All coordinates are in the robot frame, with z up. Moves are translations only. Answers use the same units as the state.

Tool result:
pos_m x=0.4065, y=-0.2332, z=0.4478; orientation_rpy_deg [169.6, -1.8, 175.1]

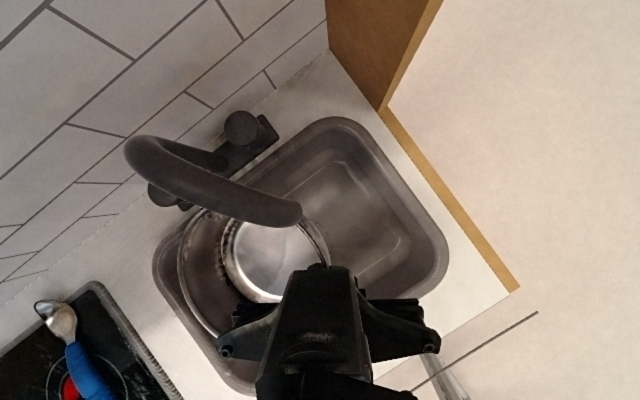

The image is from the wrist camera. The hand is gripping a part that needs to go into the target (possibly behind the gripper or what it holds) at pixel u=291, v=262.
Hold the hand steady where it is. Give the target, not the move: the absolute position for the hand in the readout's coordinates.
x=0.4065, y=-0.2332, z=0.4478
